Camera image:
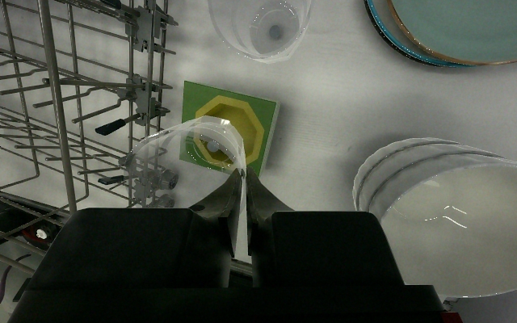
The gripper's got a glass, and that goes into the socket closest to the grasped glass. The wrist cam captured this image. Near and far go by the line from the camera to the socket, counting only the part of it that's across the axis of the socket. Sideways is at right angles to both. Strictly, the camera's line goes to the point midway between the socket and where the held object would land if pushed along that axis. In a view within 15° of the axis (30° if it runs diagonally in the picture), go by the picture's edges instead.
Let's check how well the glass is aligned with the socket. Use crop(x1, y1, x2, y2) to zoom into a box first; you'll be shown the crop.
crop(100, 30, 310, 240)
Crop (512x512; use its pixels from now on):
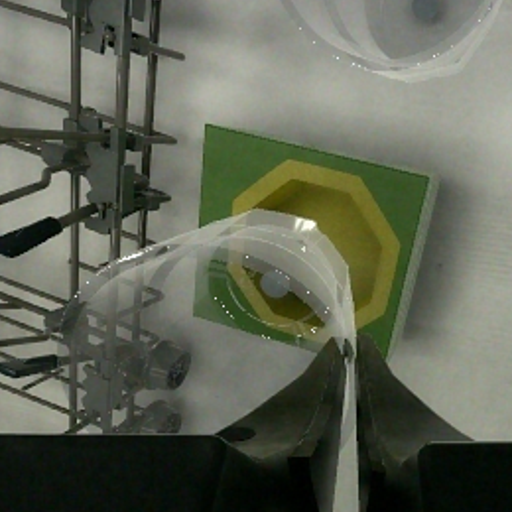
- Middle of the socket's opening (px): (309, 257)
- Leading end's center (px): (278, 279)
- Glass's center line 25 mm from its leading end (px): (265, 300)
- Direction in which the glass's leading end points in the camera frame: [-0.01, -0.43, 0.90]
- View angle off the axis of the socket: 25°
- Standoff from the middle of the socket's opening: 18 mm
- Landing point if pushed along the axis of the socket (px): (294, 271)
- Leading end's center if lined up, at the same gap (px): (294, 265)
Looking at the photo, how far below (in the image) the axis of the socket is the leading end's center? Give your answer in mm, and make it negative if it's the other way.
+2
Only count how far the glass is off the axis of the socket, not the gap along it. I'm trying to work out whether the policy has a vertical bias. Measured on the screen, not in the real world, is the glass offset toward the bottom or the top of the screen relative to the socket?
Bottom
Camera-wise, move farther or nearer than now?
Nearer
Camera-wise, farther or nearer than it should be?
Farther
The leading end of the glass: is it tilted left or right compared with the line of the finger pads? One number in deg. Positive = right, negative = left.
+2
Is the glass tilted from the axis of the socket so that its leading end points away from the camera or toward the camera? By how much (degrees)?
9° away
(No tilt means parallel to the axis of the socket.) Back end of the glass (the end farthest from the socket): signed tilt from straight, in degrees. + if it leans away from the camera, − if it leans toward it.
-9°
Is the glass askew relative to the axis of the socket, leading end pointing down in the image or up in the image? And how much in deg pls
12° up
